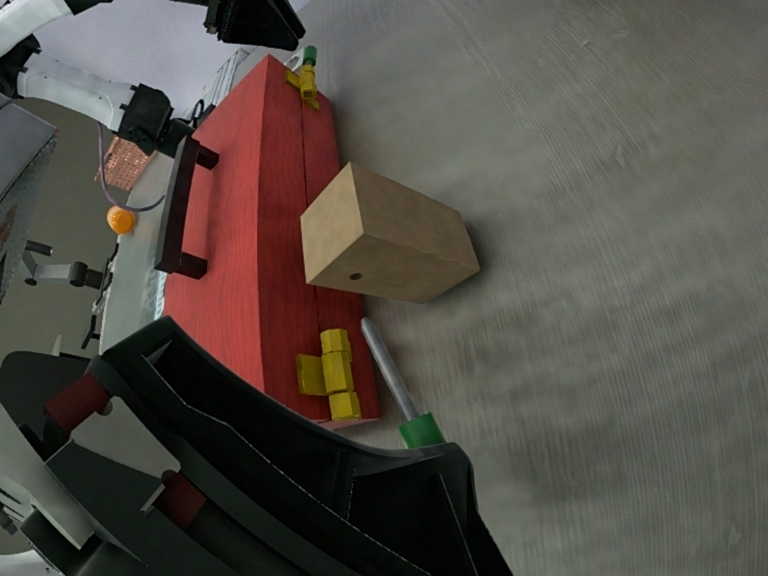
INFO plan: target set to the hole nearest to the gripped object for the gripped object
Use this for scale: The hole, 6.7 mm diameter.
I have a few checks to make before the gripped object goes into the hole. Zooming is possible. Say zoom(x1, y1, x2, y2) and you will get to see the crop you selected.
zoom(260, 230, 440, 410)
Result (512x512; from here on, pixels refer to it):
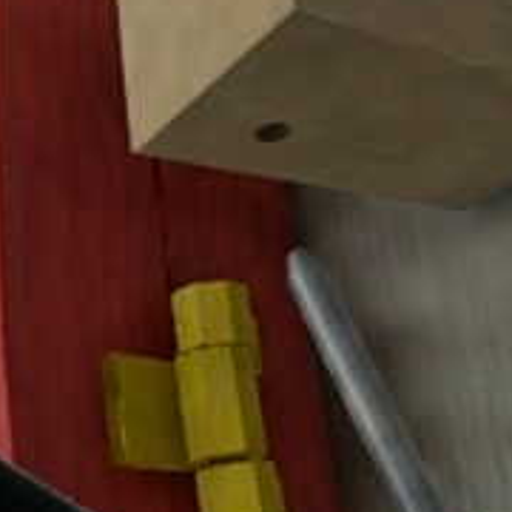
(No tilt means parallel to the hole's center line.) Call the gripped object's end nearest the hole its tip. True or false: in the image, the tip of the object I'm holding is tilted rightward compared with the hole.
False
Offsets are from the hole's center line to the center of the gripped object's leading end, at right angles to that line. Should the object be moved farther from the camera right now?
Yes
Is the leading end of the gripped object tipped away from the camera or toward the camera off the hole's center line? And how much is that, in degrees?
Away, 1 degree
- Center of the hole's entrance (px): (273, 132)
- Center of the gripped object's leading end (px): (295, 252)
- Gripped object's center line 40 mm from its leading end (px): (411, 490)
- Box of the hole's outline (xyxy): [253, 122, 293, 142]
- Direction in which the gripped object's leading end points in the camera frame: [-0.42, -0.81, 0.41]
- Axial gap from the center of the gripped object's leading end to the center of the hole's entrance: 23 mm
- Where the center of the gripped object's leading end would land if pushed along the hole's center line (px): (272, 120)
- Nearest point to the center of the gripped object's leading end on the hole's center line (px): (296, 262)
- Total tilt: 14 degrees
